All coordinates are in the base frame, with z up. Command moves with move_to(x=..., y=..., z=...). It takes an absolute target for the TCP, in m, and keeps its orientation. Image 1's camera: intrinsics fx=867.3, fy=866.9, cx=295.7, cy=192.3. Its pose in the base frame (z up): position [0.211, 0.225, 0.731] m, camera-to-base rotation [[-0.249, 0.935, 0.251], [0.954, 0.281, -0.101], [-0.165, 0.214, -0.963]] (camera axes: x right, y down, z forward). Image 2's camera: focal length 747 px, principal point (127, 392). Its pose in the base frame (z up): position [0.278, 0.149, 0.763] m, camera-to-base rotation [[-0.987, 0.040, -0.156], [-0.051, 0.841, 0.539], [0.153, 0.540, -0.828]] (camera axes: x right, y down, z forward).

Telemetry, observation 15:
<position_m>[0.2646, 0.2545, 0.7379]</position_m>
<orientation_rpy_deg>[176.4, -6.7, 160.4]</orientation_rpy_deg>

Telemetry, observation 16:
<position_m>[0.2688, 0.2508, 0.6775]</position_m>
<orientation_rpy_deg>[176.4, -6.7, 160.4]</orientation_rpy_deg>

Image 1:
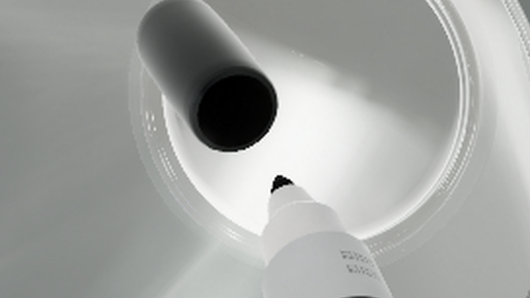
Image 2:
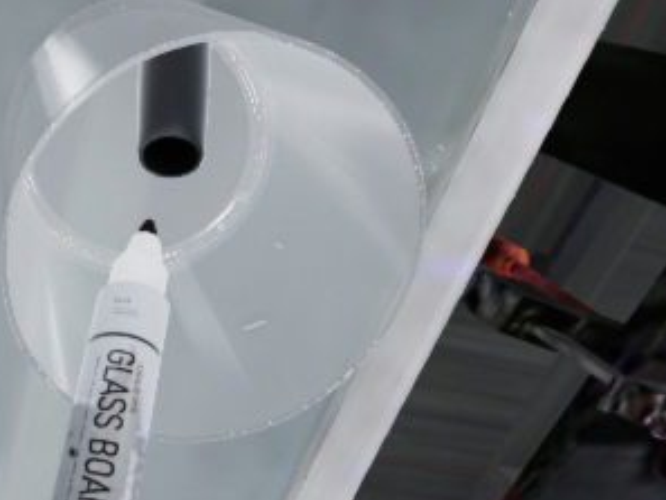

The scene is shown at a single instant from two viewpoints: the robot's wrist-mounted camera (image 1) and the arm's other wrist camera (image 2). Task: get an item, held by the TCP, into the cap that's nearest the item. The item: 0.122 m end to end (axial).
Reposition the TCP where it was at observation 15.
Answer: move_to(x=0.2646, y=0.2545, z=0.7379)

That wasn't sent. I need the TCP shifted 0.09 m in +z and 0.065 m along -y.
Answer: move_to(x=0.2688, y=0.1858, z=0.7675)

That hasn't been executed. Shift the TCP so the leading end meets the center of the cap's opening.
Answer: move_to(x=0.2626, y=0.2393, z=0.6662)

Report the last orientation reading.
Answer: [176.4, -6.7, 160.4]
